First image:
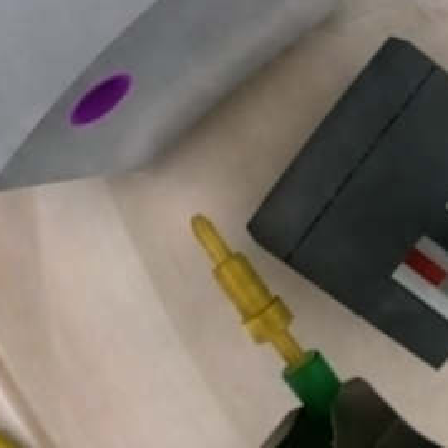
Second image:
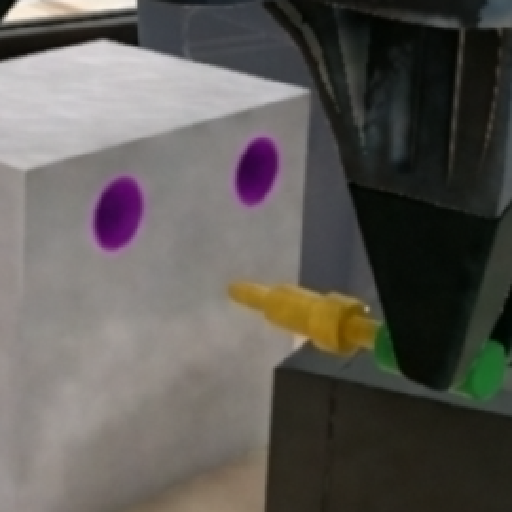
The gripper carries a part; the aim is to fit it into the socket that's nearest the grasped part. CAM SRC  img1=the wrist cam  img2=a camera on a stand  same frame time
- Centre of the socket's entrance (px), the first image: (101, 100)
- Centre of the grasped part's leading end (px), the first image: (194, 216)
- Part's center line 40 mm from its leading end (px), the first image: (309, 377)
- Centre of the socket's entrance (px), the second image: (118, 214)
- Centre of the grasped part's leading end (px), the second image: (231, 289)
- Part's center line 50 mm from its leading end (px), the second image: (459, 362)
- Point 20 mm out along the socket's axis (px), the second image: (201, 240)
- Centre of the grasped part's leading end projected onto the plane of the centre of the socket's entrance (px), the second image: (111, 250)
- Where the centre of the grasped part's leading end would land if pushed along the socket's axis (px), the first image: (111, 109)

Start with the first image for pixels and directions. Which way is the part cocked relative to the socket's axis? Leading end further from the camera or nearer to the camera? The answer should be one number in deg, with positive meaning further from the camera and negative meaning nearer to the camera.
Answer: +1

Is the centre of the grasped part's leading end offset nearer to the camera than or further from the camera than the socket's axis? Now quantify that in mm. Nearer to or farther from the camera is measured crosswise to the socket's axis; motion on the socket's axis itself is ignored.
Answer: Further, 6.8 mm

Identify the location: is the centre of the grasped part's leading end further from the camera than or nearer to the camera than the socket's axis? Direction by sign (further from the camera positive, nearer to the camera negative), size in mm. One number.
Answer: +6.8

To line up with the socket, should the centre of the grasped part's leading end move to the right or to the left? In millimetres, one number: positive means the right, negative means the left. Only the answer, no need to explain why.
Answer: -0.6

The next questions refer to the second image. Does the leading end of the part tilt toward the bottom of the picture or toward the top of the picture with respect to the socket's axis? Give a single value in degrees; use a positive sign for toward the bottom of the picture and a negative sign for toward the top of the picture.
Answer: +1
